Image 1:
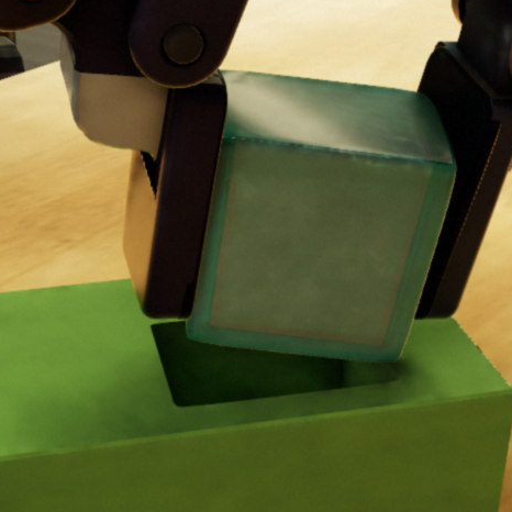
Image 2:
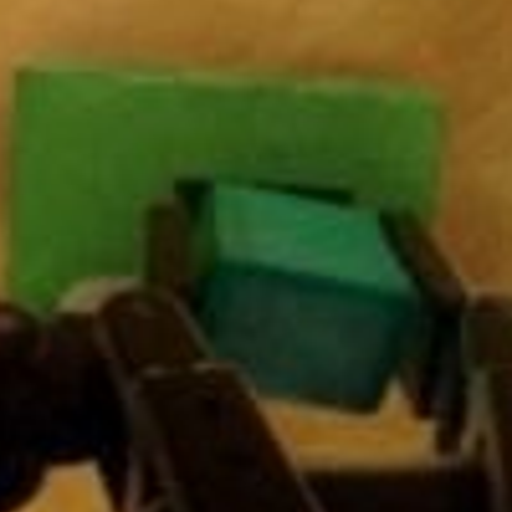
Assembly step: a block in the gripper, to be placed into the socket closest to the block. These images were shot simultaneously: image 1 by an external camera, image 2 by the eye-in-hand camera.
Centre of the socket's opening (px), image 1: (268, 351)
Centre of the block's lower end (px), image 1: (286, 308)
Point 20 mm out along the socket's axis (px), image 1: (269, 238)
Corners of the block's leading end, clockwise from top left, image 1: (184, 255), (376, 274), (399, 366), (184, 346)
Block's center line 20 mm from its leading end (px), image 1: (310, 199)
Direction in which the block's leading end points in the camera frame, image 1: [-0.12, 0.78, 0.62]
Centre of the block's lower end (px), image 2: (276, 254)
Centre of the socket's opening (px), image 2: (258, 250)
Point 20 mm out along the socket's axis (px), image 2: (258, 281)
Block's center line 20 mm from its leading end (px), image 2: (290, 304)
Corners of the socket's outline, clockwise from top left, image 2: (173, 175), (355, 190), (340, 321), (164, 306)
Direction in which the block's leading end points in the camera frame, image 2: [0.02, -0.28, 0.96]
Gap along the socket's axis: 0.0068 m
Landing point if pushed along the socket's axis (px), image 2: (275, 245)
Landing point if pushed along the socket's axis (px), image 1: (285, 344)
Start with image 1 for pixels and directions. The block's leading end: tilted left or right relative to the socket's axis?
Left
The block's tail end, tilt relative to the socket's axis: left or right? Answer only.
Right
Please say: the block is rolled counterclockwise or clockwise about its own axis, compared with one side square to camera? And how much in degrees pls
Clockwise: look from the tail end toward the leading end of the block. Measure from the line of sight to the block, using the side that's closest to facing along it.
11° counterclockwise
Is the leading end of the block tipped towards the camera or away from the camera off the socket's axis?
Away
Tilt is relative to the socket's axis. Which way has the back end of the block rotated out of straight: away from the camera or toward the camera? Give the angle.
Toward the camera, 7°
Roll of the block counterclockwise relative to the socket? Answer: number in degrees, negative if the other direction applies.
-10
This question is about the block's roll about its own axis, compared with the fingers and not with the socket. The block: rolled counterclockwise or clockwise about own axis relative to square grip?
Clockwise
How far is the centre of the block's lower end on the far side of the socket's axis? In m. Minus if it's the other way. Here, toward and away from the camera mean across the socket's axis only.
0.0021
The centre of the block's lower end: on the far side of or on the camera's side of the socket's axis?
Far side
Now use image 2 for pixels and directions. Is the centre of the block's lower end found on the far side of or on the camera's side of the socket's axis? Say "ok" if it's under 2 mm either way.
ok
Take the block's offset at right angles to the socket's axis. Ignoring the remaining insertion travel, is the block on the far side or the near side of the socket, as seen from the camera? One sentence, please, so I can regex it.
It is on the near side.
